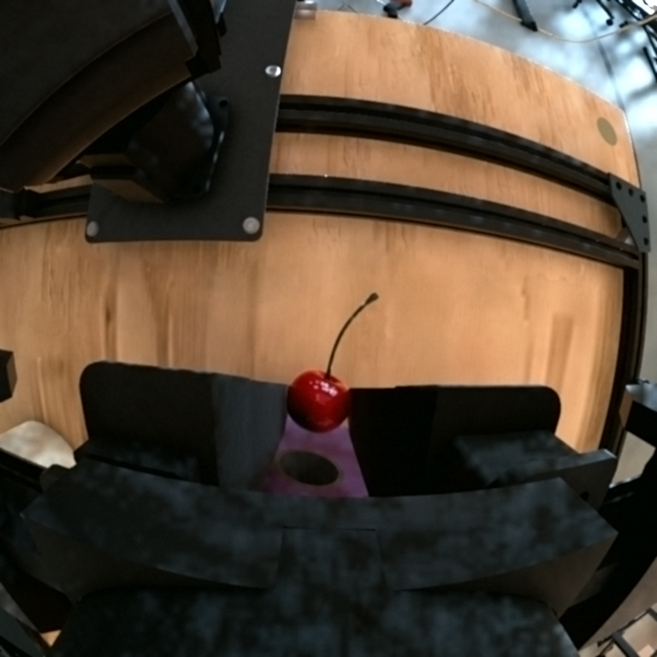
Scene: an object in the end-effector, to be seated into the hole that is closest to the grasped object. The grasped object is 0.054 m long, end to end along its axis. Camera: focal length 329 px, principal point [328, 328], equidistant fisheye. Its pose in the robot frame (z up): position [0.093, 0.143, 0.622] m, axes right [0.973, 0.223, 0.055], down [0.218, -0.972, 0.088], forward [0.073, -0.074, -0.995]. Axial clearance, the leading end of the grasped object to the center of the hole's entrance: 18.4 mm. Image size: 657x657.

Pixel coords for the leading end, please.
[306, 425]

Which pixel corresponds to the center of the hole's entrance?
[308, 467]

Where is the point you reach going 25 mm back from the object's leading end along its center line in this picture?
[334, 365]

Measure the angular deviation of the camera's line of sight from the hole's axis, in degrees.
61

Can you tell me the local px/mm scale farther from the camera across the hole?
1.2

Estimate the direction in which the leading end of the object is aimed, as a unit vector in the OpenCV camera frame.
[-0.41, 0.91, 0.09]

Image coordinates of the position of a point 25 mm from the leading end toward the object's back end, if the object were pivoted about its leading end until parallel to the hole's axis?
[321, 360]

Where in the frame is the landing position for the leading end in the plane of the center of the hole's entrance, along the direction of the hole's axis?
[297, 468]

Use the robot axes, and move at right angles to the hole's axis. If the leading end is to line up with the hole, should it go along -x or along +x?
+x

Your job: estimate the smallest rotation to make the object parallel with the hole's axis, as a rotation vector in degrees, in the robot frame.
[-2, 0, 11]

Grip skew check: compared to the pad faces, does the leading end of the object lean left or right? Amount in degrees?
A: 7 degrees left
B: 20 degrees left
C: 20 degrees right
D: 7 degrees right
B

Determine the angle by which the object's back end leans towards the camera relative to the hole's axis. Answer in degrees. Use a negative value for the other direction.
1

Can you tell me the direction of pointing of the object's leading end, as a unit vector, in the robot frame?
[-0.19, -0.98, -0.04]

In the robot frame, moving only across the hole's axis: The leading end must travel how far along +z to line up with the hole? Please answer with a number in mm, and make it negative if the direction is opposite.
-3
